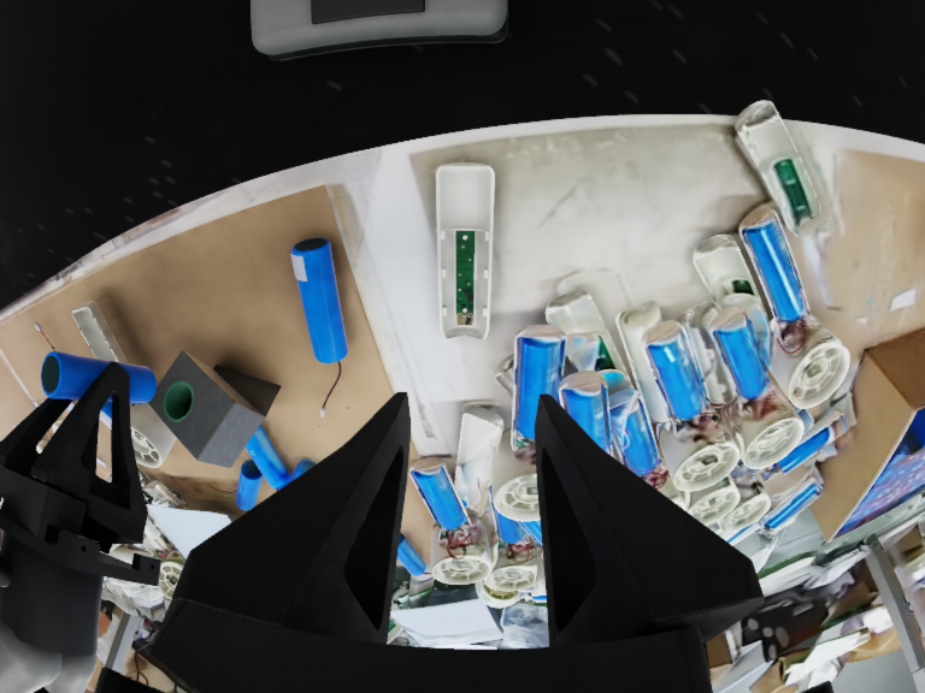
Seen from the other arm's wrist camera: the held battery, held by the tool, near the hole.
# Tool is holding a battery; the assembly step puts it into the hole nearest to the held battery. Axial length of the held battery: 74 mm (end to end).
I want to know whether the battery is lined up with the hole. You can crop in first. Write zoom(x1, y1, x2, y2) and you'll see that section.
zoom(40, 280, 220, 460)
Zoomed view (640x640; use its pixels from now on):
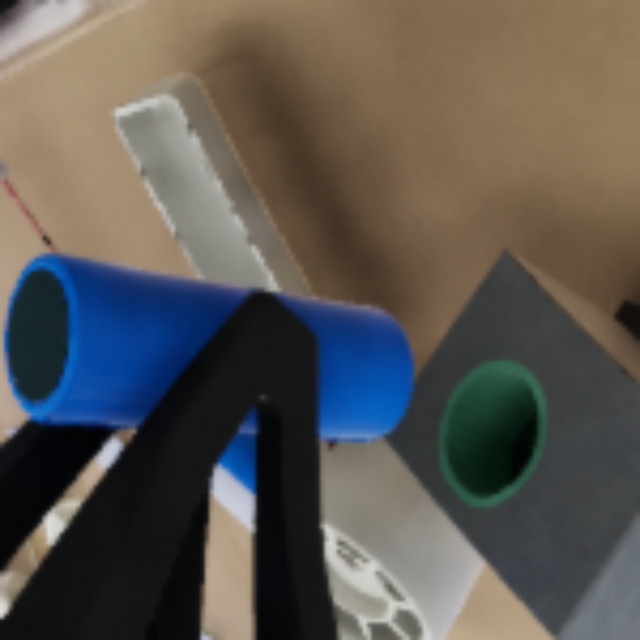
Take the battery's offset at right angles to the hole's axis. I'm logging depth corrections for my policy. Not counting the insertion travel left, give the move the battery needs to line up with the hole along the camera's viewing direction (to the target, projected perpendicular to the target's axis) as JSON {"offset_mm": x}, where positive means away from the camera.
{"offset_mm": -8}
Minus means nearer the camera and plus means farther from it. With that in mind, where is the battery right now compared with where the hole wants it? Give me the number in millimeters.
+8 mm
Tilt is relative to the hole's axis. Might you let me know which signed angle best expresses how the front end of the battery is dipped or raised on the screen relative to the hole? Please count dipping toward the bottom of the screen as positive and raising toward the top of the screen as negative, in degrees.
-13°
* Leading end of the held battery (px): [374, 375]
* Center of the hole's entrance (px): [491, 433]
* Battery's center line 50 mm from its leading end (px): [160, 352]
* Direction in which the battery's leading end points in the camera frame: [0.02, 0.14, 0.99]
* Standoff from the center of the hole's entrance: 27 mm
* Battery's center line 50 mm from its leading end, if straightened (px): [173, 273]
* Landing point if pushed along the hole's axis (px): [464, 418]
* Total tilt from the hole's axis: 13°
